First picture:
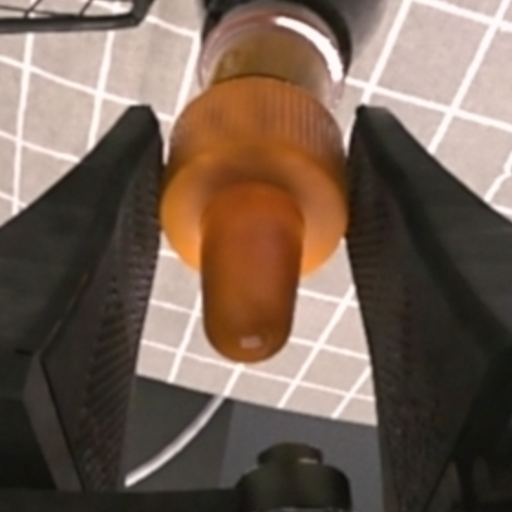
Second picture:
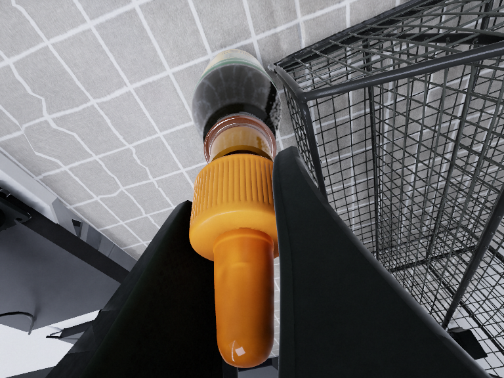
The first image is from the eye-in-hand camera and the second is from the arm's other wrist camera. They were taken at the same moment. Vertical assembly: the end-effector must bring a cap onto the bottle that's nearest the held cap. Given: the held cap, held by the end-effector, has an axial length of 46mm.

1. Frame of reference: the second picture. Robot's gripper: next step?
Swing the cap's rear end 8 deg toward the camera, pivoting on its leading end. Then guide it straight on.
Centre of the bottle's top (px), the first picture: [259, 129]
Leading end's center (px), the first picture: [256, 155]
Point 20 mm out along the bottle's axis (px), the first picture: [243, 199]
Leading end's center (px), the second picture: [242, 190]
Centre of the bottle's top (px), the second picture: [242, 176]
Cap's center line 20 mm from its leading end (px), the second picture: [243, 243]
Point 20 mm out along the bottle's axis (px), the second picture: [245, 214]
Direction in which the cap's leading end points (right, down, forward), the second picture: [-0.05, -0.72, 0.69]
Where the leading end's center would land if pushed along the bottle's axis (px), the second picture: [241, 177]
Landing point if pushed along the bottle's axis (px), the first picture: [262, 128]

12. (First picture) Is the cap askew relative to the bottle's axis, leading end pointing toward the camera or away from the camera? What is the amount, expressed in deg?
7 deg away
